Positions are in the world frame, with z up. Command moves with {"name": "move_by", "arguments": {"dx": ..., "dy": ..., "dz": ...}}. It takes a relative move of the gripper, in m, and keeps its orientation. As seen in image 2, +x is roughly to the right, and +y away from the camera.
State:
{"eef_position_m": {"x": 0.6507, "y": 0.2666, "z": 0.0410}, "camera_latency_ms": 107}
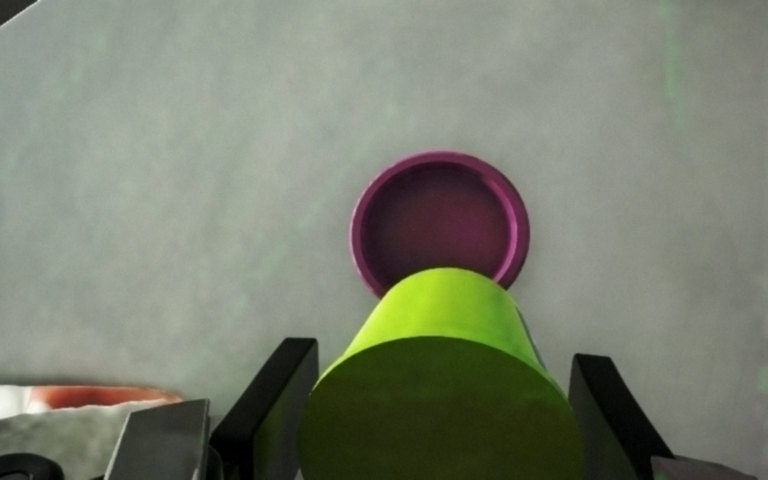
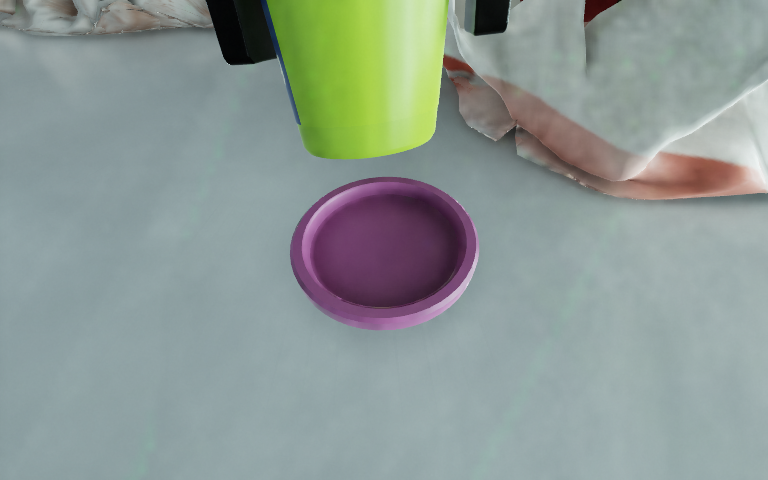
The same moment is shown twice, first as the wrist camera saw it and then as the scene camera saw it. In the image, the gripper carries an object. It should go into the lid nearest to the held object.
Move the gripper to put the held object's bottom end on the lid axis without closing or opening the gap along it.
{"name": "move_by", "arguments": {"dx": 0.0043, "dy": -0.0267, "dz": 0.0000}}
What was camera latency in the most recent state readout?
107 ms
